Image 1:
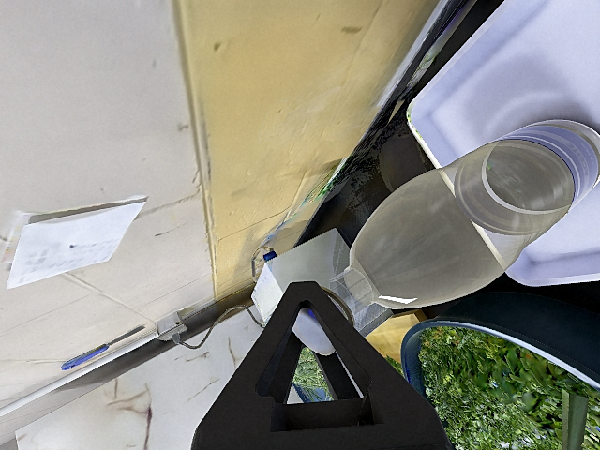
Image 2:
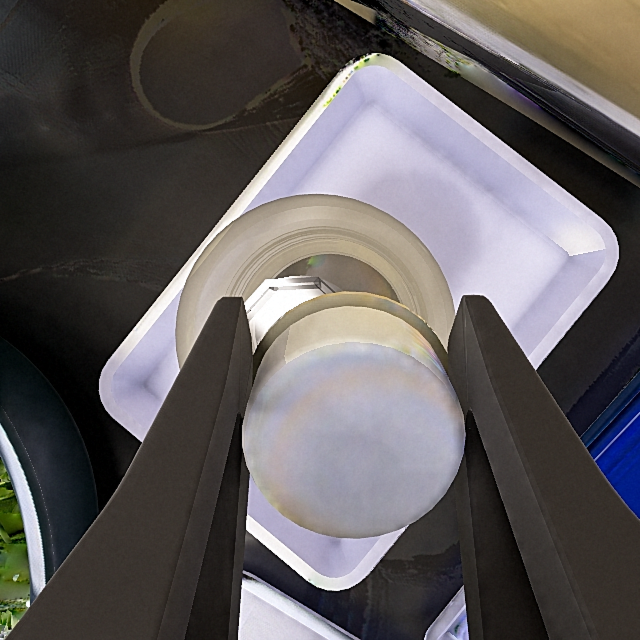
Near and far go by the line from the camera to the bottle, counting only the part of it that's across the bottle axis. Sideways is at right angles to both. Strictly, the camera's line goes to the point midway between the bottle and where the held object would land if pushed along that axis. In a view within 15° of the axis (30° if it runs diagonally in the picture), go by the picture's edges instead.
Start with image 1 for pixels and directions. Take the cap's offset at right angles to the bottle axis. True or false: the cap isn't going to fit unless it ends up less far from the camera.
False

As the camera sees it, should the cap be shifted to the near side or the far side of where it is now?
the far side

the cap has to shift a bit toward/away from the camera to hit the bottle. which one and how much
away, 12.2 mm

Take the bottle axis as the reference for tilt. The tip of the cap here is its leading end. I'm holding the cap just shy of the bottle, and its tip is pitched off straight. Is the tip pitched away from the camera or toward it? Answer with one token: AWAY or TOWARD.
AWAY

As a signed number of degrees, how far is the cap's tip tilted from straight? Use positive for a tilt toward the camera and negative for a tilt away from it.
-9°

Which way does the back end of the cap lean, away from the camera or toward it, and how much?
Toward the camera, 9 degrees.

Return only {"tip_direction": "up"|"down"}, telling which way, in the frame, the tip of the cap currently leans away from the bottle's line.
{"tip_direction": "up"}

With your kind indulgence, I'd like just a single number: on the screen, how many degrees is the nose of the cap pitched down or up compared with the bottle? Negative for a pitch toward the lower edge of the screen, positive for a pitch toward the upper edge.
+14°
